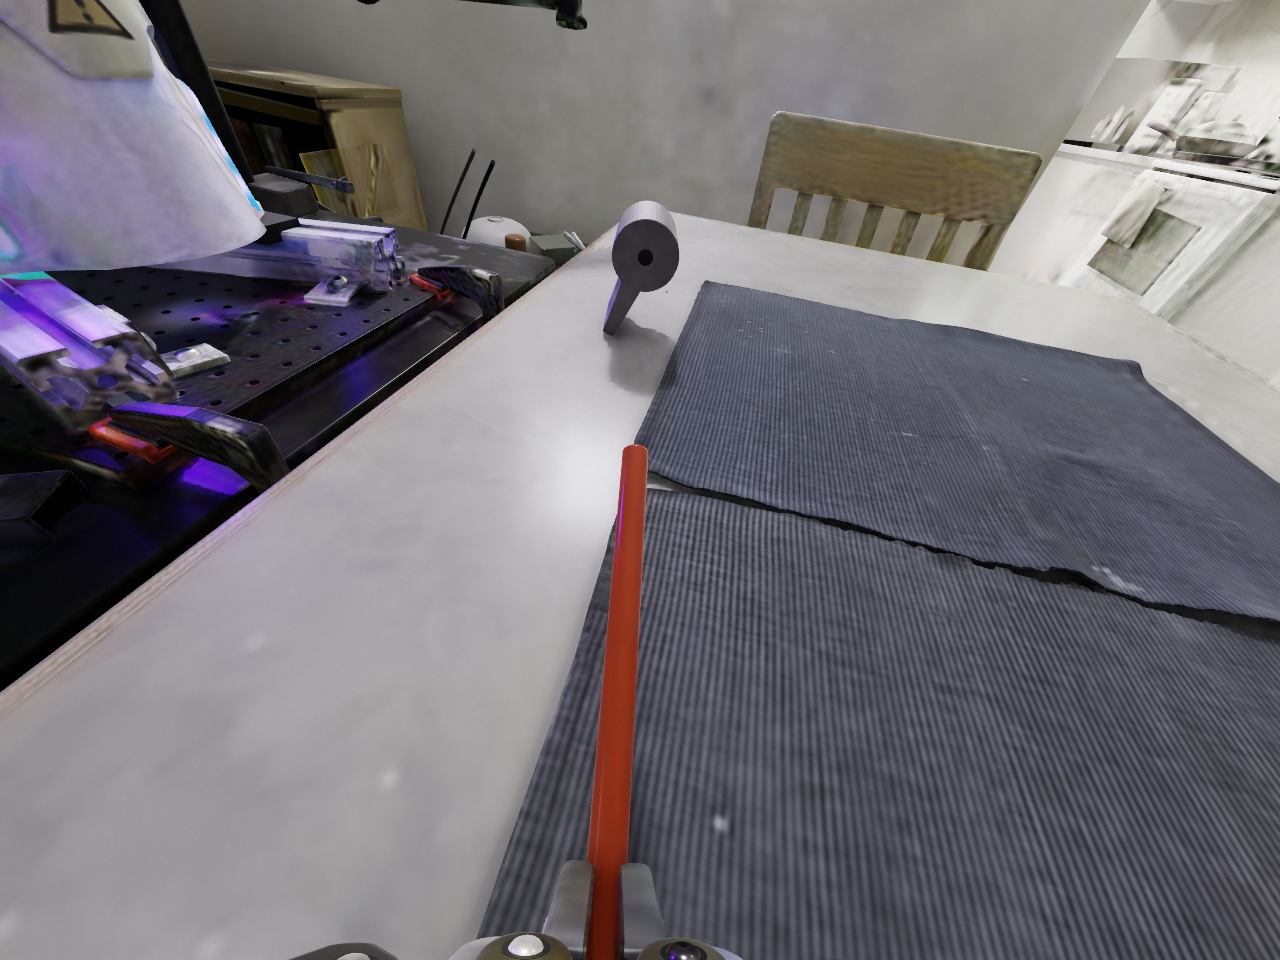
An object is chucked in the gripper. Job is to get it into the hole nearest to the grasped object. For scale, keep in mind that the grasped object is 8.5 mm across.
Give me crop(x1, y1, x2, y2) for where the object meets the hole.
crop(410, 70, 890, 550)
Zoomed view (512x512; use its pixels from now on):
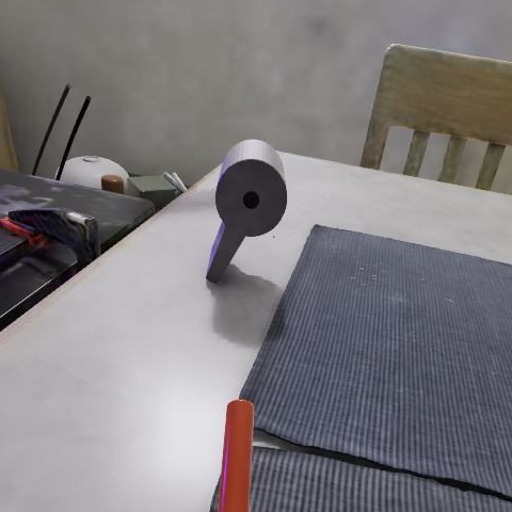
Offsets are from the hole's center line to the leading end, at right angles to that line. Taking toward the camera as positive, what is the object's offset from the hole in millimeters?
6.3 mm
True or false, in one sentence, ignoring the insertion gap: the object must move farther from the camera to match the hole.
True, it must move farther from the camera.
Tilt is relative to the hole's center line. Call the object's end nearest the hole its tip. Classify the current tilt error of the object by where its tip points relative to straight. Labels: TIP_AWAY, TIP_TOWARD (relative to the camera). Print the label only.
TIP_TOWARD
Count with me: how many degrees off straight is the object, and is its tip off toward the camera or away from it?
16.6 degrees, toward the camera.
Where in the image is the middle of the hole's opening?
(251,200)
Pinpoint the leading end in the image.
(240,407)
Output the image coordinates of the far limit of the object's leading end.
(240,414)
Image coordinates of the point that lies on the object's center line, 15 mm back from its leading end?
(237,449)
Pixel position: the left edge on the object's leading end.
(226,406)
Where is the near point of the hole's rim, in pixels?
(251,191)
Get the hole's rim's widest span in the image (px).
18 px
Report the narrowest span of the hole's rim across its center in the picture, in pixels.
16 px
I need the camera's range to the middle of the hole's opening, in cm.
35.1 cm
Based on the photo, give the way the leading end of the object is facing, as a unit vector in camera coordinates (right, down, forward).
[0.05, -0.86, 0.50]
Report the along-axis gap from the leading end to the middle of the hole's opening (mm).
228.5 mm
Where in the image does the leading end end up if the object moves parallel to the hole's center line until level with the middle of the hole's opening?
(251,189)
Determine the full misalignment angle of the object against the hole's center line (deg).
16.6°
